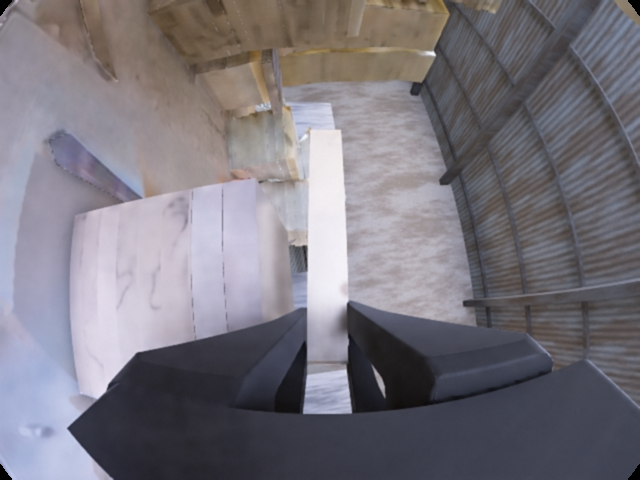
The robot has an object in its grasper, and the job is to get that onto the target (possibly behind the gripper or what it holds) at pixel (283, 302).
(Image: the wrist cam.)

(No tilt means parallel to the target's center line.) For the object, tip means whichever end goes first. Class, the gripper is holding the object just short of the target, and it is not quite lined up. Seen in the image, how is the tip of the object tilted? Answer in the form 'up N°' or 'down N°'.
up 5.7°

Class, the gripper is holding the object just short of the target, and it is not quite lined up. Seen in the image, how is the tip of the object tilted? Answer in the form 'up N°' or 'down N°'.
up 5.7°

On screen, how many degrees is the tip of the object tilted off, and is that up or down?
5.7°, up

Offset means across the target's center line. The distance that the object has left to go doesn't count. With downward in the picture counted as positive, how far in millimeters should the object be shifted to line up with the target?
+18.9 mm
